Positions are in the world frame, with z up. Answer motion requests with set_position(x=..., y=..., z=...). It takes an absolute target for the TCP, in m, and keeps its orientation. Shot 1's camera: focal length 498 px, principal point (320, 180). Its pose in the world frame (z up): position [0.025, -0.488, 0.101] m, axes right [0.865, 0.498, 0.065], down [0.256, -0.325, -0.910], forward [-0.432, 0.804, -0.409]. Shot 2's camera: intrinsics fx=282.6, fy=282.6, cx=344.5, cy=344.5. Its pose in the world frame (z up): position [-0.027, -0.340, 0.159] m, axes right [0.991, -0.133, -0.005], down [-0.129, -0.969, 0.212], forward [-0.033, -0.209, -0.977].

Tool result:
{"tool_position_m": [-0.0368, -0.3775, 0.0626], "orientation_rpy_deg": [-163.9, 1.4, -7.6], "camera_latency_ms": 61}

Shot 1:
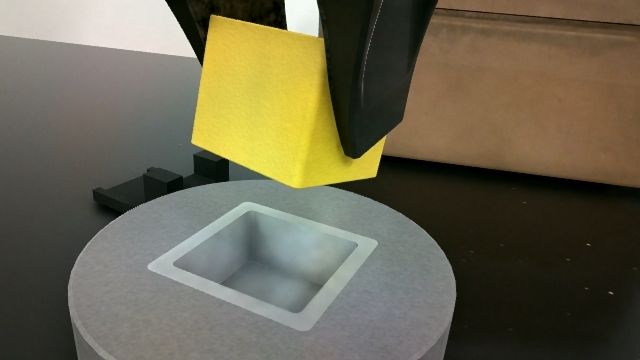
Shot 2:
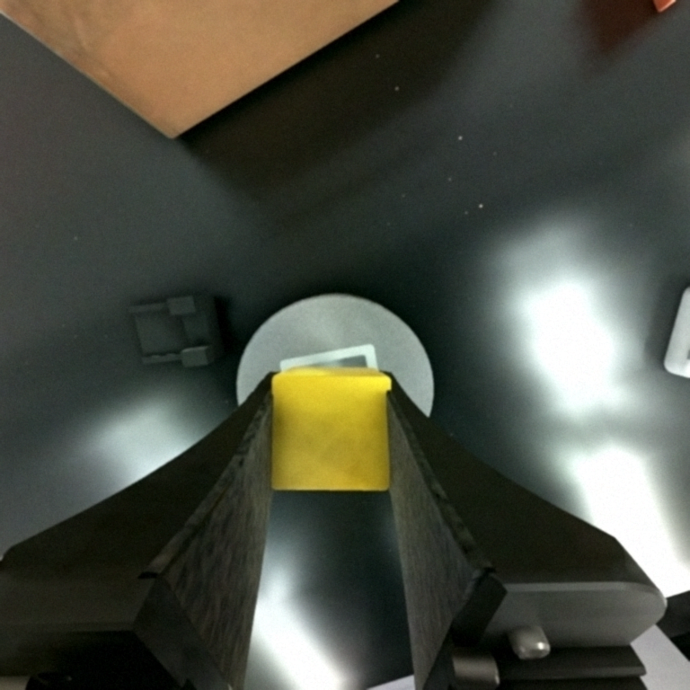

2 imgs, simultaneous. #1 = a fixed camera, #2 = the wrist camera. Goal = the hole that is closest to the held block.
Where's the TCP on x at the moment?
-0.0368 m

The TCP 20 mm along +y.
set_position(x=-0.0368, y=-0.3575, z=0.0626)

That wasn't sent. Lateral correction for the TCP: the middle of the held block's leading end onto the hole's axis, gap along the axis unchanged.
set_position(x=-0.0378, y=-0.3820, z=0.0626)
